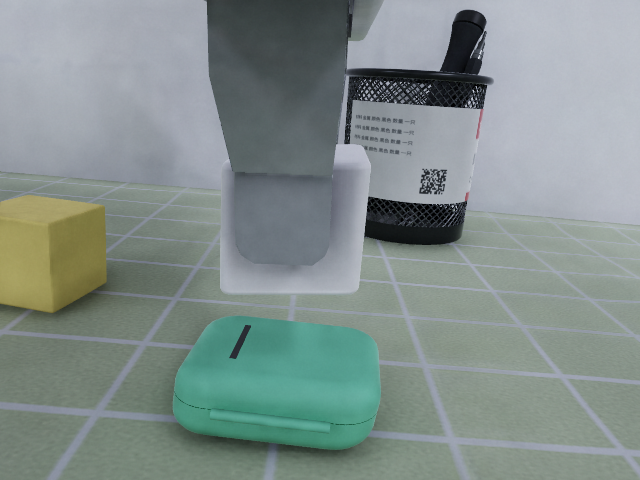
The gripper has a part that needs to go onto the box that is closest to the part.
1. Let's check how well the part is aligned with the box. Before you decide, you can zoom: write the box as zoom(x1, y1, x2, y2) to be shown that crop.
zoom(140, 140, 480, 480)
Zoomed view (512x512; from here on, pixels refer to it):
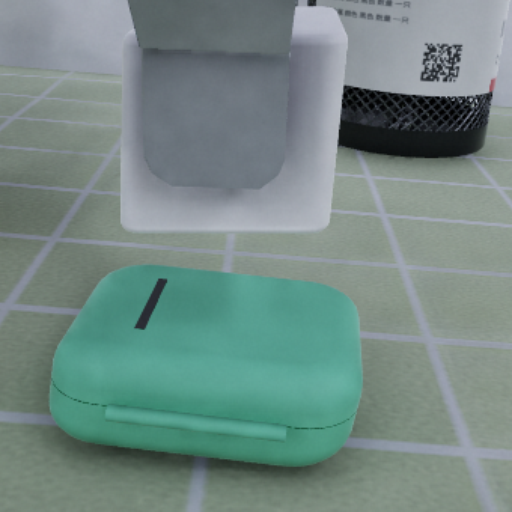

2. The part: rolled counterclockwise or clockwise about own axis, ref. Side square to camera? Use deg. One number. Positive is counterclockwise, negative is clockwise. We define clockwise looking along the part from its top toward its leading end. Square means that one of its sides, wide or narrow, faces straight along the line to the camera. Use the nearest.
-5

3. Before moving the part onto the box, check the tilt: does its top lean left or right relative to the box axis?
Left

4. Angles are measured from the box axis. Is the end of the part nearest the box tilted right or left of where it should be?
right

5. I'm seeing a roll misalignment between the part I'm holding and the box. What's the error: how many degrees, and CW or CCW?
2° CCW

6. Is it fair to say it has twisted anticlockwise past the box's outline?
Yes

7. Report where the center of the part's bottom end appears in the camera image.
(230, 199)

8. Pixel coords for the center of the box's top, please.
(221, 309)

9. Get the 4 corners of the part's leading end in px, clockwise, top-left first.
(151, 168), (322, 167), (330, 237), (114, 238)

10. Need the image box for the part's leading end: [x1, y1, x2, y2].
[114, 167, 330, 238]

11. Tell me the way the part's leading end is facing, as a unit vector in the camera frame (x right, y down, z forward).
[0.01, 0.96, 0.29]

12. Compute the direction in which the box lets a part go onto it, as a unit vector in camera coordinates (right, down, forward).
[-0.09, 0.96, 0.28]

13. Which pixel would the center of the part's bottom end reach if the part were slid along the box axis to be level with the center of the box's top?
(221, 310)

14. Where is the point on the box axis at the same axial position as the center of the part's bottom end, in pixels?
(230, 198)
